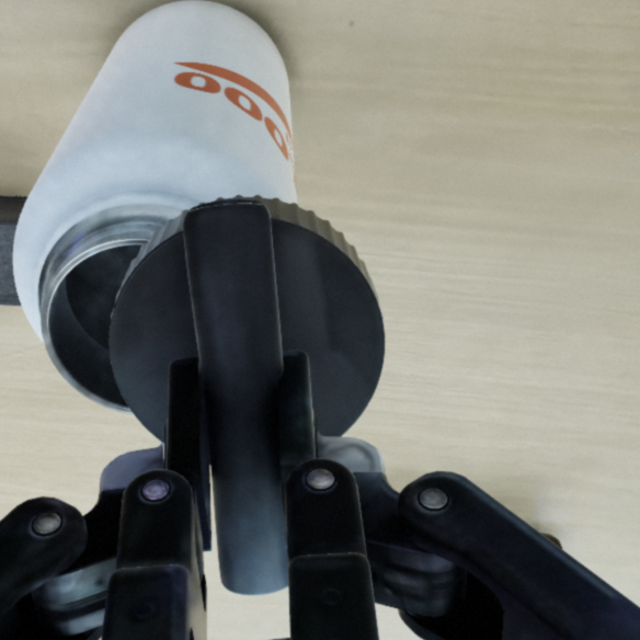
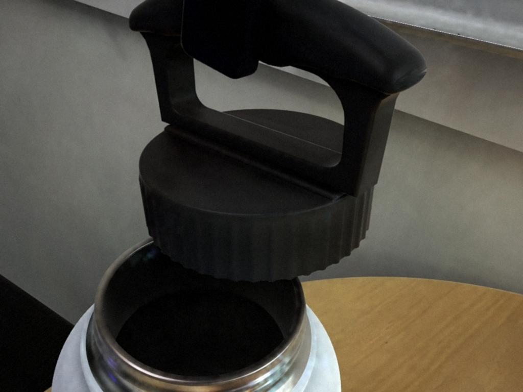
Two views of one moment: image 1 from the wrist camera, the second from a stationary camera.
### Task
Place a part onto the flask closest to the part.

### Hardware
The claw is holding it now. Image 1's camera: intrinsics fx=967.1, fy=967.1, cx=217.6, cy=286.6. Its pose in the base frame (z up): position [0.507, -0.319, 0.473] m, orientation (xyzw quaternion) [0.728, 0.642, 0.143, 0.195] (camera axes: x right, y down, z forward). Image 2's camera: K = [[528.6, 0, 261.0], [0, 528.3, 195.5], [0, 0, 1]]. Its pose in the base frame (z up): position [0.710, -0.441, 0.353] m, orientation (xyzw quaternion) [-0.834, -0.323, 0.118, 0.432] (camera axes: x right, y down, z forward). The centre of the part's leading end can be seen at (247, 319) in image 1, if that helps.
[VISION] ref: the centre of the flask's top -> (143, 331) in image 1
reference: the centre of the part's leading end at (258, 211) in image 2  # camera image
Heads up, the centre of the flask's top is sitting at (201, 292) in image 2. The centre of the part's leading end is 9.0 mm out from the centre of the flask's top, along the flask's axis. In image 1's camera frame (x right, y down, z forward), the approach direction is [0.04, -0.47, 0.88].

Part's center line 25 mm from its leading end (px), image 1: (246, 358)
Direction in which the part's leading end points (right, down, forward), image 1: [0.04, -0.34, 0.94]
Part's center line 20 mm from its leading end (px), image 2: (257, 153)
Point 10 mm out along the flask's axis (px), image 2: (202, 266)
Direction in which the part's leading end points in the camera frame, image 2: [0.01, 0.86, 0.52]
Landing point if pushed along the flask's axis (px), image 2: (256, 232)
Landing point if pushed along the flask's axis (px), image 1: (248, 302)
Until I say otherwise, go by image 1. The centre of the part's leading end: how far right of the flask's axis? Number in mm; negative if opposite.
+28
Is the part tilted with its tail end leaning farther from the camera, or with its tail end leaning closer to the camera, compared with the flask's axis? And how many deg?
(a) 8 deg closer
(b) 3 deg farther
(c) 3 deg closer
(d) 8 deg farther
a
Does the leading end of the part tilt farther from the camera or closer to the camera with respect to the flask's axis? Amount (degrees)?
8 deg farther
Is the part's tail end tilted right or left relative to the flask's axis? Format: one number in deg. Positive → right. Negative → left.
-1
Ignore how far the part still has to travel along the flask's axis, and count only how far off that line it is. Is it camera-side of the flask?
Yes.
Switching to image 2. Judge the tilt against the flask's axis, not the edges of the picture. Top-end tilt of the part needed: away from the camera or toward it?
The top end needs tilting 6° toward the camera.
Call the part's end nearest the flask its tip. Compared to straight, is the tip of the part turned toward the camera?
Yes
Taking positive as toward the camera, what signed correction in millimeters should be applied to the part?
+27 mm
